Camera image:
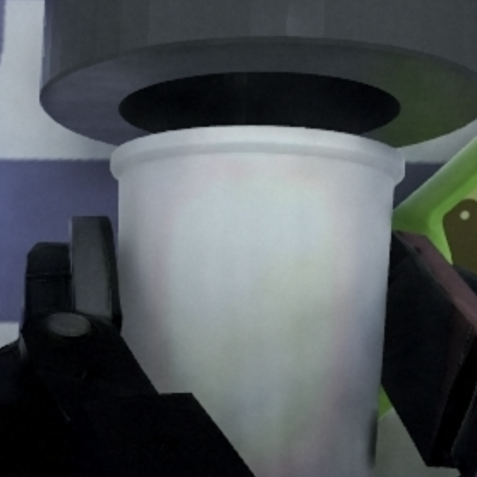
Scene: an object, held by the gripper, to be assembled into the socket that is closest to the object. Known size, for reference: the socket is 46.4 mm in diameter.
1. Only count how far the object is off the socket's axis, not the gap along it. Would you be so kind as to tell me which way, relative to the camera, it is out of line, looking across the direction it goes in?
Toward the camera
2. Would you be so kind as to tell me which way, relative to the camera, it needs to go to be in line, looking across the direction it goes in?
Away from the camera
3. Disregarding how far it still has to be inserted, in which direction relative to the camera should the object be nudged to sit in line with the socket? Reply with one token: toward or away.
away
